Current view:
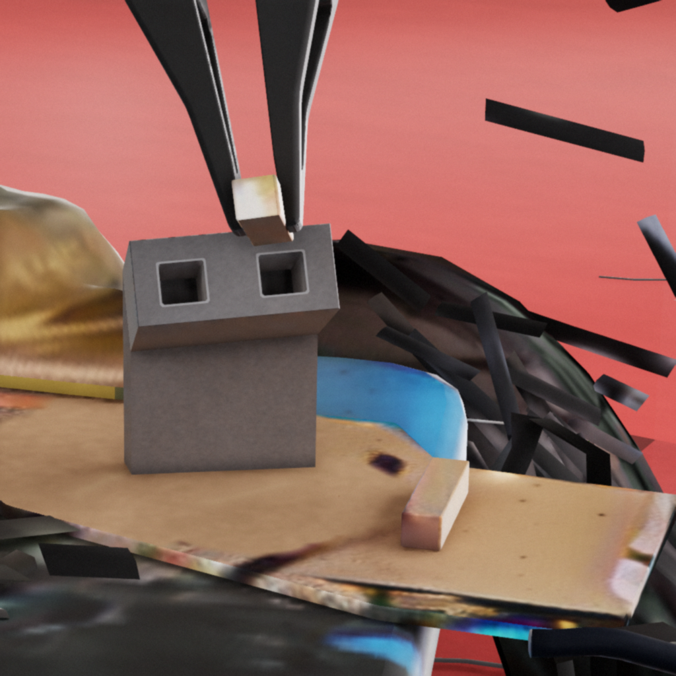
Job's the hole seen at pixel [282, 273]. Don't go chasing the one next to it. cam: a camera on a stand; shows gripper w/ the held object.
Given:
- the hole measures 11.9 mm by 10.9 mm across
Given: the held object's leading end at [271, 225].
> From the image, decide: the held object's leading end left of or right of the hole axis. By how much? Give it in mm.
4 mm left

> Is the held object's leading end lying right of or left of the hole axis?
Left

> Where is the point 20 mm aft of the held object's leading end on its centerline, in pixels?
[265, 214]

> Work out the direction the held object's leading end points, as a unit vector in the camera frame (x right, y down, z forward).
[0.05, 0.09, 0.99]

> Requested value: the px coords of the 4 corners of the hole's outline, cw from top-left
[258, 255], [302, 251], [307, 291], [262, 295]

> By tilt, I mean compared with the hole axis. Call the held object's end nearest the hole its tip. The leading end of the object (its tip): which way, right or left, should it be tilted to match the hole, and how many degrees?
Left, 10°

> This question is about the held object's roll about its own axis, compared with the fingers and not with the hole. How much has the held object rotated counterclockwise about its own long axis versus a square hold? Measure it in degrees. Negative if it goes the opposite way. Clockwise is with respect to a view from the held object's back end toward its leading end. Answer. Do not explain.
-2

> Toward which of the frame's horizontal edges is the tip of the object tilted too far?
Toward the top edge

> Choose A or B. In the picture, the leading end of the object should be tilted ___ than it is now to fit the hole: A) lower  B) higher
A

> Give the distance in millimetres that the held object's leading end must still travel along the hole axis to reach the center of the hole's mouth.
Hard to tell from nearly end-on: probably 0 to 33 mm. A side view would help.

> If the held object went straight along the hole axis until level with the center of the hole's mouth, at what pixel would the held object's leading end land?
[269, 229]

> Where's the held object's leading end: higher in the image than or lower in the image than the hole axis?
Higher

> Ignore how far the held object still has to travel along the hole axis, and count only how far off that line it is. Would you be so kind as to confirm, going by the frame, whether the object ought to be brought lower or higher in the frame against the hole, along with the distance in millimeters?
Lower, 12 mm

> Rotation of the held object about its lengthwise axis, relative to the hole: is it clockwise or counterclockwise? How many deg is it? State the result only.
1° counterclockwise
